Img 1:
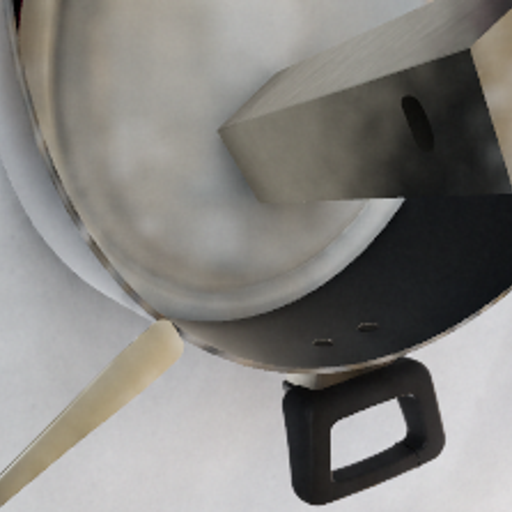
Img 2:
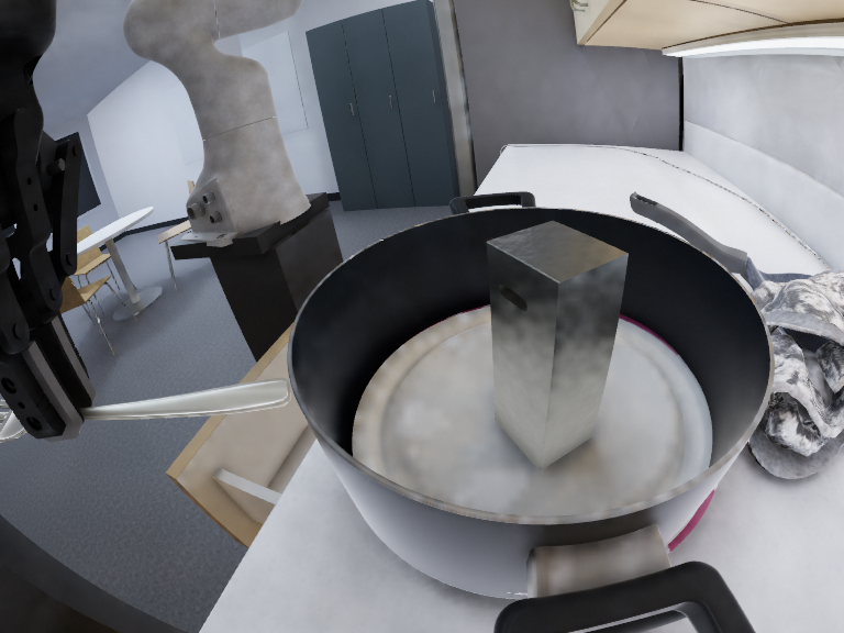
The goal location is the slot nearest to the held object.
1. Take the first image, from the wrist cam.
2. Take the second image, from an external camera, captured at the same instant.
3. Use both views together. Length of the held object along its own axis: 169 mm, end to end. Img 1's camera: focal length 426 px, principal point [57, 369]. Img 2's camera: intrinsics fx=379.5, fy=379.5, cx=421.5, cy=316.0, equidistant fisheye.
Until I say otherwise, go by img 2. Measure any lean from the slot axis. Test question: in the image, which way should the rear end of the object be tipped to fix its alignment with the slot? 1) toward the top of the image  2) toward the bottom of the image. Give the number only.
2
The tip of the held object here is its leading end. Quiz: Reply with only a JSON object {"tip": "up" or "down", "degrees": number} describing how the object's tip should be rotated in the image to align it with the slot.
{"tip": "up", "degrees": 12}
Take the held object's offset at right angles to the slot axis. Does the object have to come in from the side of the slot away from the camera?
Yes
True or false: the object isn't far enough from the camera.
False
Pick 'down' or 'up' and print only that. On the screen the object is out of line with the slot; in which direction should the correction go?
up
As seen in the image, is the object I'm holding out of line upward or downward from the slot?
downward
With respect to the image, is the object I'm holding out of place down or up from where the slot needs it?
down
